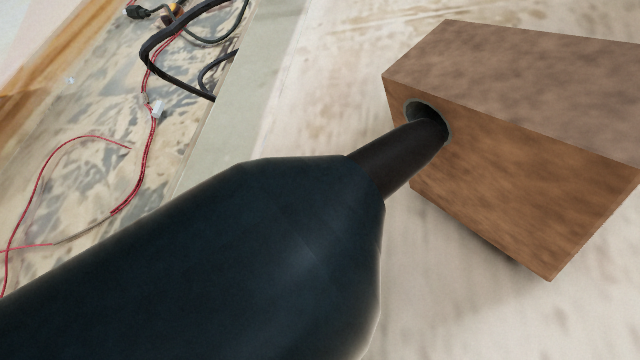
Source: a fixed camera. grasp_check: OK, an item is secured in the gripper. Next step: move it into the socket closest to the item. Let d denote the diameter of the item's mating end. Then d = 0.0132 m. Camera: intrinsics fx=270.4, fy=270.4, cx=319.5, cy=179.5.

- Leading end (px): [428, 134]
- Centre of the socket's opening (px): [425, 123]
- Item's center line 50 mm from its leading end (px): [273, 241]
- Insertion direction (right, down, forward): [0.74, -0.66, 0.11]
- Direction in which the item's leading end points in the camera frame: [0.80, -0.52, 0.31]
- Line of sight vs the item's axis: 49°
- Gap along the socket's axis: 2 mm
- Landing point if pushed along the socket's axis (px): [434, 129]
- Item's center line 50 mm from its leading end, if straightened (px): [291, 261]
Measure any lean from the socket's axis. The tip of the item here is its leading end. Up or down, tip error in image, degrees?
Down 7°
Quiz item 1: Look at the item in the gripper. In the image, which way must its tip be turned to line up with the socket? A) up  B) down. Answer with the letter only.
A
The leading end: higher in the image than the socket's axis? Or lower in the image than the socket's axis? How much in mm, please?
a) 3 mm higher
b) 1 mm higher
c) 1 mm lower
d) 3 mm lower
d
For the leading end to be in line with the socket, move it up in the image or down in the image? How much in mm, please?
Up, 3 mm
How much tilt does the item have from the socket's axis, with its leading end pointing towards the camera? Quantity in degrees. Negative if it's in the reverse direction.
-13
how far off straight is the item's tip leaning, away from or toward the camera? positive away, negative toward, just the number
+13°
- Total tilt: 15°
